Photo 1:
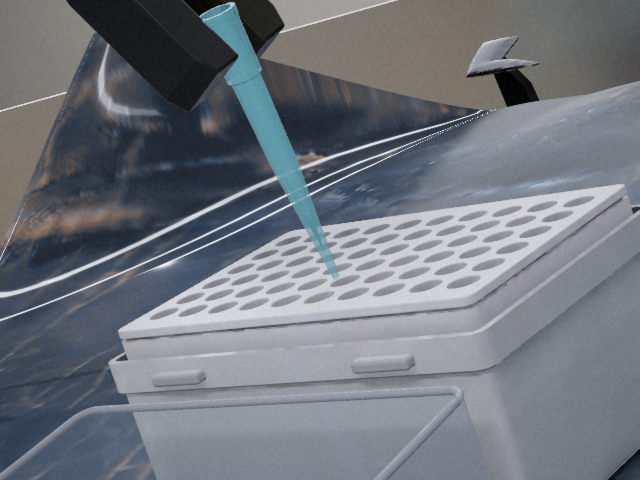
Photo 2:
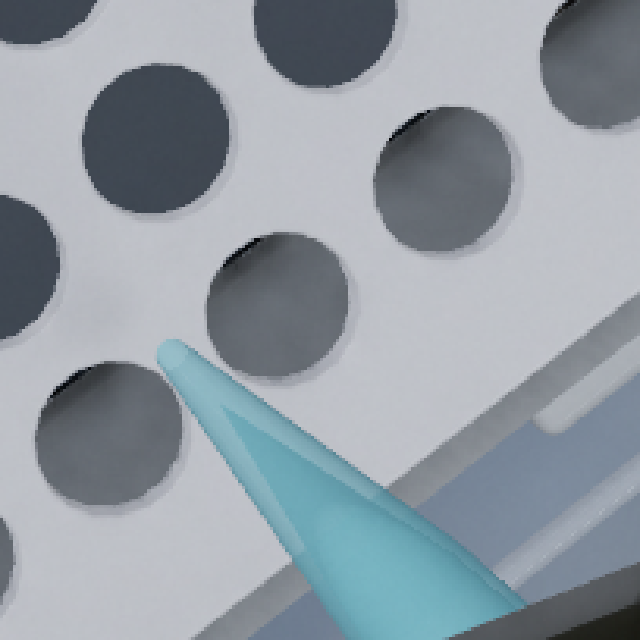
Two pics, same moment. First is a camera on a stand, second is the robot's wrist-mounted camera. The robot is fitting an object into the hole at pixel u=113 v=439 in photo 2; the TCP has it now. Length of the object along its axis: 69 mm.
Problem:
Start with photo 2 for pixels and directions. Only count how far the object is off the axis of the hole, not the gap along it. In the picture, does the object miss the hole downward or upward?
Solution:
It misses upward in the picture.

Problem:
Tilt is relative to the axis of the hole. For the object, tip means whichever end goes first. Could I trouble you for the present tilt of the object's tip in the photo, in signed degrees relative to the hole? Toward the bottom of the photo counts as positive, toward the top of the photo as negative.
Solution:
-8°

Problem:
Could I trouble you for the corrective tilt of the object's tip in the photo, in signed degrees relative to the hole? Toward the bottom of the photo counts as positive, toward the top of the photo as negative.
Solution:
+8°

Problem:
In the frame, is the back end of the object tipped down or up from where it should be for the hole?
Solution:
down

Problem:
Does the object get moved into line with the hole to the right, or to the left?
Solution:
left

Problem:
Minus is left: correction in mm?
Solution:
-2.3 mm

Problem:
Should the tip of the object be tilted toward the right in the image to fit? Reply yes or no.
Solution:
yes

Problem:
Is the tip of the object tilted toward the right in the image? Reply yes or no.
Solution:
no

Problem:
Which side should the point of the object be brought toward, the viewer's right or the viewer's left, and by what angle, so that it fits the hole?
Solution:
The viewer's right, 7°
